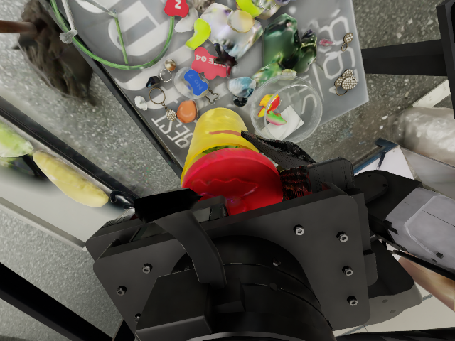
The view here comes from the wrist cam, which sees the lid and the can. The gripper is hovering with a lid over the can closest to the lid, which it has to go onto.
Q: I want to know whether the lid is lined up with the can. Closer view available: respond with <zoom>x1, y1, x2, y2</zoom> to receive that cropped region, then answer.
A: <zoom>130, 80, 330, 280</zoom>
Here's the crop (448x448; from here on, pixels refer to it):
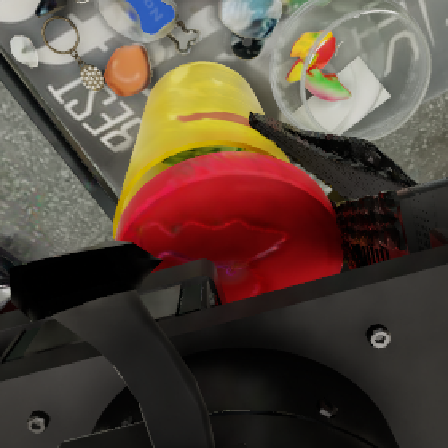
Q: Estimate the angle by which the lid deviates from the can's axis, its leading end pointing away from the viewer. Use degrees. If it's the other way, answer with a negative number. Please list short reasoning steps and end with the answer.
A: Leading end at (227, 248)
10 mm back along its center line: (230, 266)
If it were straight, that would be at (229, 263)
The difference has a component of 2.8 px away from the viewer
At about 2.15 px/mm, that's 2.8 / 2.15 = 1.3 mm
Its tail end leans asin(1.3 / 10) = 7° that way, so its leading end points toward the viewer
Answer: -7
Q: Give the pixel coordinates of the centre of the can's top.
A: (214, 235)
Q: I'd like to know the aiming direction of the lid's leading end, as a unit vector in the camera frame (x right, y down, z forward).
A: [-0.09, -0.57, 0.81]
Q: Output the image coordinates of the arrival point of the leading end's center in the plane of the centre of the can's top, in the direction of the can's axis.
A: (225, 237)
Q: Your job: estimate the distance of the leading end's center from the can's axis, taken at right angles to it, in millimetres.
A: 4.6 mm
